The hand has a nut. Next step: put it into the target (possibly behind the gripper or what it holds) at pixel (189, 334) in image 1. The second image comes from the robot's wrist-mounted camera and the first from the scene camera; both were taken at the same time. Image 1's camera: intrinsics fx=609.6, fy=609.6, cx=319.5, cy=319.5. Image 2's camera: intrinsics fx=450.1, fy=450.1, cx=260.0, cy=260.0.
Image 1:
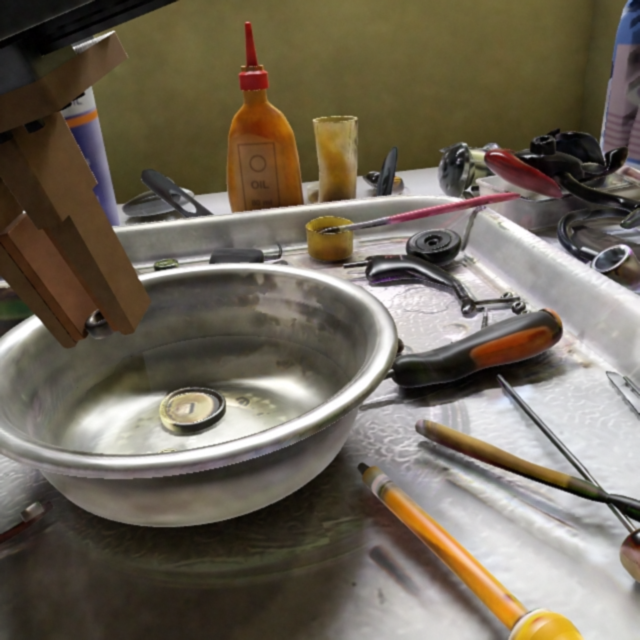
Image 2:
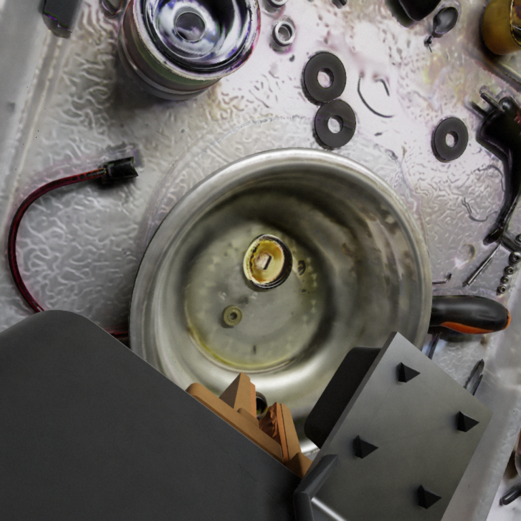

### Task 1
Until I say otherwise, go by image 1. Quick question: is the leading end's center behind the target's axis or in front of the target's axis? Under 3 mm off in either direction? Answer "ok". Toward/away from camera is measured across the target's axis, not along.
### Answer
in front
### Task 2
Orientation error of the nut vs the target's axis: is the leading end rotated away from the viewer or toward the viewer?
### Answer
away
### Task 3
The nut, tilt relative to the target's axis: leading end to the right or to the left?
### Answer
right
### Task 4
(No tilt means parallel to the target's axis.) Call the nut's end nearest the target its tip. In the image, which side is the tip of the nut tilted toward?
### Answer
Right
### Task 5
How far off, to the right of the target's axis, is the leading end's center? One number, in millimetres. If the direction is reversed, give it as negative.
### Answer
-23.3
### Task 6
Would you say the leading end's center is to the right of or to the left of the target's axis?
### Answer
left
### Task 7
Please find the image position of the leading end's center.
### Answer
(108, 327)
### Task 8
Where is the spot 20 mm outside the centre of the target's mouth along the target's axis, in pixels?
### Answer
(180, 280)
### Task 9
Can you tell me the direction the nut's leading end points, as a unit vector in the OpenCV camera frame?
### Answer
[0.35, 0.75, 0.57]
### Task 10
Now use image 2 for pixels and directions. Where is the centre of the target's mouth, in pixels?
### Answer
(300, 318)
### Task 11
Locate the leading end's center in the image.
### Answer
(253, 403)
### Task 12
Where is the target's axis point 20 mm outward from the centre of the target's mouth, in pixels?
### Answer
(322, 332)
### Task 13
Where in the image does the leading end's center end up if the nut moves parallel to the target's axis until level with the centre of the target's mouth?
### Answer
(236, 379)
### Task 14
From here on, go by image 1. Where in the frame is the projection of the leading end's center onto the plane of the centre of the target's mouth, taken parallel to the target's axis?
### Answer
(124, 391)
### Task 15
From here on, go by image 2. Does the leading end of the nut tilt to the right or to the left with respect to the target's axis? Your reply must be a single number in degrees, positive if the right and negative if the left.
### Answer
20
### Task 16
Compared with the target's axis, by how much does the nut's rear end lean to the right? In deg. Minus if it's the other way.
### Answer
-20
